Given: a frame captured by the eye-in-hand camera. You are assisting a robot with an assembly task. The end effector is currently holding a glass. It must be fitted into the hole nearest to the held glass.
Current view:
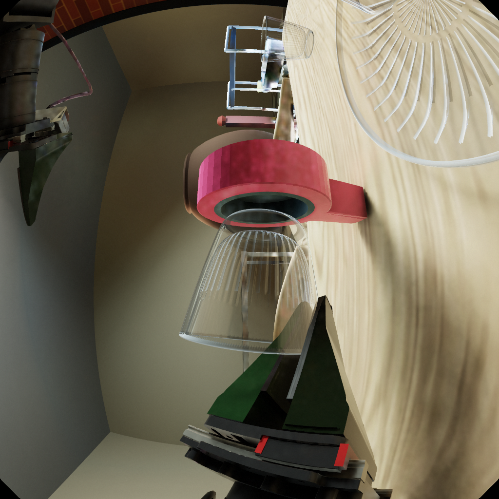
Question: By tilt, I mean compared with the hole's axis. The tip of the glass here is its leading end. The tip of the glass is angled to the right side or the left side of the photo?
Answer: It is angled to the right side.
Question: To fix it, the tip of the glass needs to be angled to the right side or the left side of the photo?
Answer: It needs to be angled to the left side.
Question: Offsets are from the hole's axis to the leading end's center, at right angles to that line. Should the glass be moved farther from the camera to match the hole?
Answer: Yes
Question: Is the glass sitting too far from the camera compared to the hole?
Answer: No
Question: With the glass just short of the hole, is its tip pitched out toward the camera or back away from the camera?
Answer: Back away from the camera
